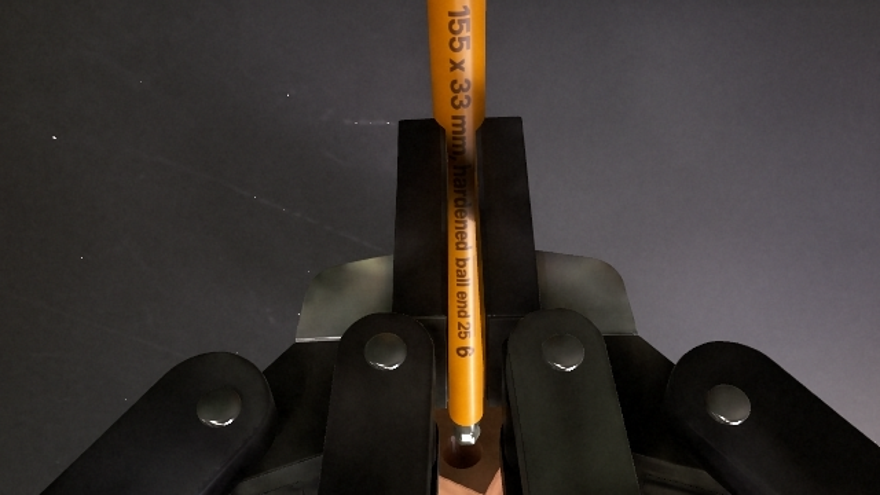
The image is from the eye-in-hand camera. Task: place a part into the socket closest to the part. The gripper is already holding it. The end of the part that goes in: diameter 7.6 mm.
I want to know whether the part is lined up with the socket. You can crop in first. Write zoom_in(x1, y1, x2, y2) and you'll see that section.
zoom_in(360, 295, 560, 495)
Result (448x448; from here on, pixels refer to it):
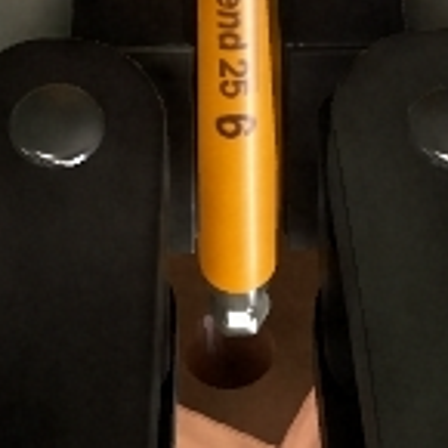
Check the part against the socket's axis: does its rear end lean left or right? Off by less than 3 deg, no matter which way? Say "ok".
ok
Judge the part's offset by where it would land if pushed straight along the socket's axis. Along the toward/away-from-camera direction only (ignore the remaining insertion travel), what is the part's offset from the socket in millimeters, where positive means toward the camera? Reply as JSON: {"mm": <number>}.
{"mm": 7.7}
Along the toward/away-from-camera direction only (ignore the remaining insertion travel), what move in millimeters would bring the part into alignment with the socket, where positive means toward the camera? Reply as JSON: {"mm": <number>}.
{"mm": -7.7}
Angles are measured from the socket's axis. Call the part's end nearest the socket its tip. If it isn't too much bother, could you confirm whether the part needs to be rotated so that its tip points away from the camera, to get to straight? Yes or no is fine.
No
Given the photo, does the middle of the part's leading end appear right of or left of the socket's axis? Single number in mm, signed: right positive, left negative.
1.3
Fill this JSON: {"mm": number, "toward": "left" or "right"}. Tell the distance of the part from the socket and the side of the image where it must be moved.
{"mm": 1.3, "toward": "left"}
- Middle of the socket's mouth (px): [228, 349]
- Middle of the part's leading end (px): [238, 314]
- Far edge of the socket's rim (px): [227, 310]
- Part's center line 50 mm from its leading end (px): [234, 38]
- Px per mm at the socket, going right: 8.9
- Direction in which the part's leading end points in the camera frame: [0.03, 0.63, 0.78]
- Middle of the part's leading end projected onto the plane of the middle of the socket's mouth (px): [242, 408]
